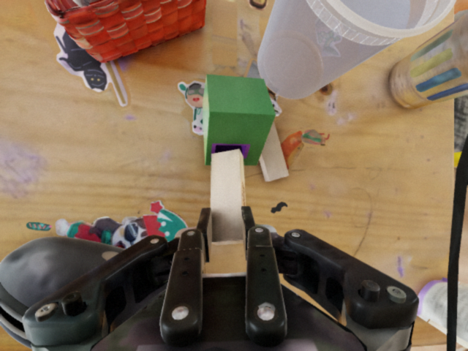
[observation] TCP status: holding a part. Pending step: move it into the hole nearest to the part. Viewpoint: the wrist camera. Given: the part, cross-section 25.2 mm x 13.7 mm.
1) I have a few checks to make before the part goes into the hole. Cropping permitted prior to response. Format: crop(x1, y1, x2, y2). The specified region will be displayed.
crop(160, 140, 300, 280)
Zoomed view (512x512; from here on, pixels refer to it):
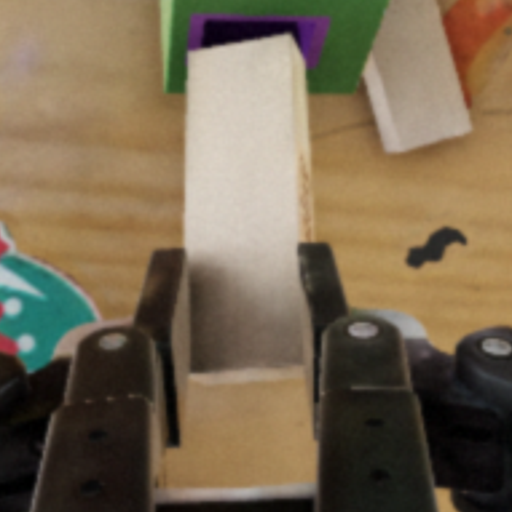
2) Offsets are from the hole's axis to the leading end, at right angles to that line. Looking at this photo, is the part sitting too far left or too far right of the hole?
It's sitting too far left.
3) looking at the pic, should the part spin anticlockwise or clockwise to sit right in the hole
clockwise
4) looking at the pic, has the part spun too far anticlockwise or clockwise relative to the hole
anticlockwise
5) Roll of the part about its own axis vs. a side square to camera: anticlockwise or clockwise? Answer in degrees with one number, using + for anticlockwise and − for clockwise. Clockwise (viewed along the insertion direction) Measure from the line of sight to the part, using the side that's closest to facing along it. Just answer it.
17
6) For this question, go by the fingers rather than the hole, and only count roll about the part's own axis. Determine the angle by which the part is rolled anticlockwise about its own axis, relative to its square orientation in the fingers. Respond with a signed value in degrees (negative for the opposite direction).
17
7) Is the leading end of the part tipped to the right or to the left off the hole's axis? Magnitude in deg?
right, 5°
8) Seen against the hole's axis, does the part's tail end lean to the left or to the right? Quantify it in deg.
left, 5°
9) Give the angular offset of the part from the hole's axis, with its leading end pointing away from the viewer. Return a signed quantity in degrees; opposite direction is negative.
-9
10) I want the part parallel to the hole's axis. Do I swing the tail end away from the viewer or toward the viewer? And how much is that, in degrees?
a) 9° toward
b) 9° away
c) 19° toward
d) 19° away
a
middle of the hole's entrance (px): [256, 42]
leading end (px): [247, 56]
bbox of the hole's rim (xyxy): [199, 19, 316, 63]
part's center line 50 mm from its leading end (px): [250, 258]
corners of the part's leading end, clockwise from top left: [186, 50], [291, 32], [305, 61], [207, 78]
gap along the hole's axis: 4 mm
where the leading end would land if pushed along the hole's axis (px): [245, 42]
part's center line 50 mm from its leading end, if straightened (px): [270, 242]
